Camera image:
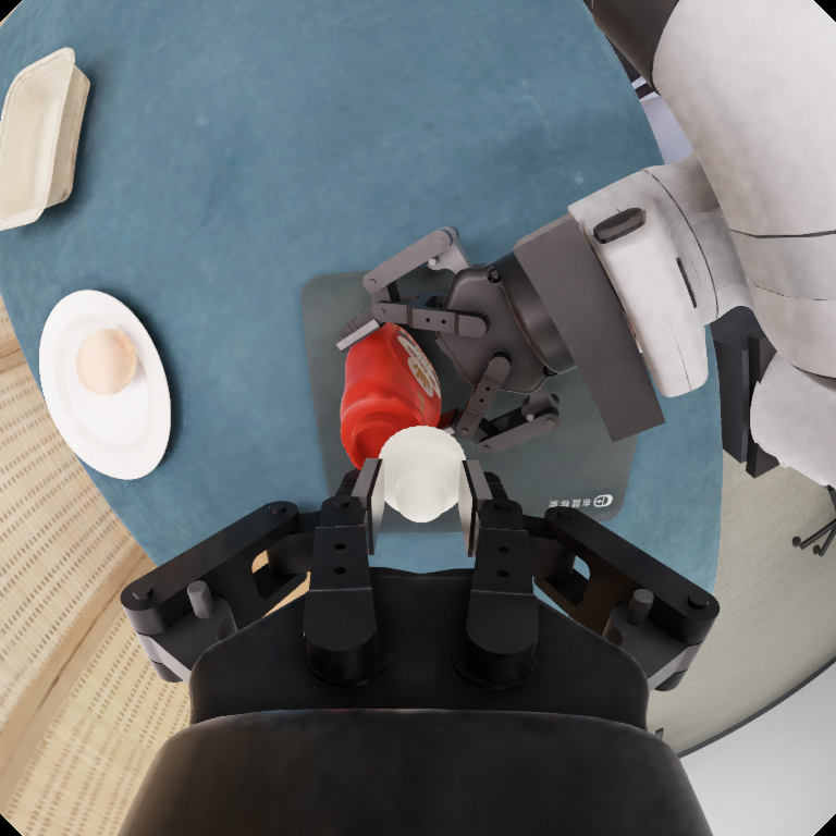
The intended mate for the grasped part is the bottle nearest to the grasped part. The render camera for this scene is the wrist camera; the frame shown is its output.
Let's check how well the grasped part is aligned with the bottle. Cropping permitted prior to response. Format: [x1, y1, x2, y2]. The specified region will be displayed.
[340, 360, 570, 590]
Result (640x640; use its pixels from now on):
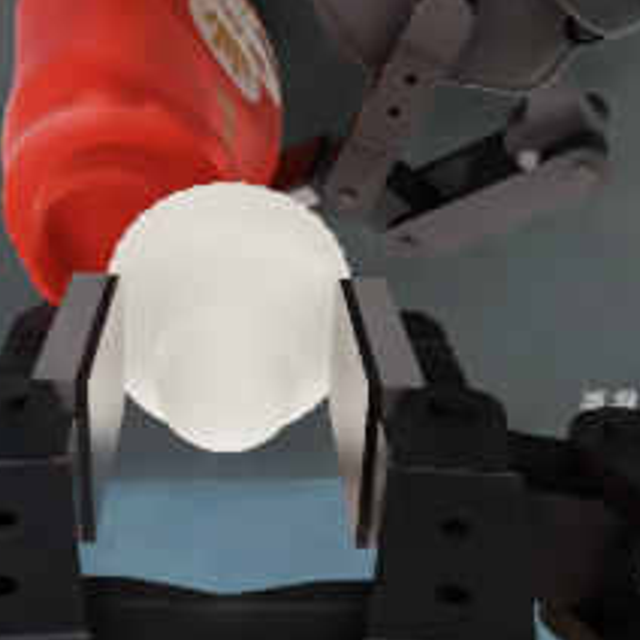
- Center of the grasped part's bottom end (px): (228, 293)
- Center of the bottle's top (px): (112, 253)
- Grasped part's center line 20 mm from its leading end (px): (227, 363)
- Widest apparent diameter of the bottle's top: 181 px
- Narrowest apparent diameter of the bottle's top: 158 px
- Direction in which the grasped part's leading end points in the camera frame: [0.02, -0.39, 0.92]
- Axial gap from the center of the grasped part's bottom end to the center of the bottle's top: 9.2 mm
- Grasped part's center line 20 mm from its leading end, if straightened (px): (227, 363)
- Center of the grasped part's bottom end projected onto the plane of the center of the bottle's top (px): (229, 265)
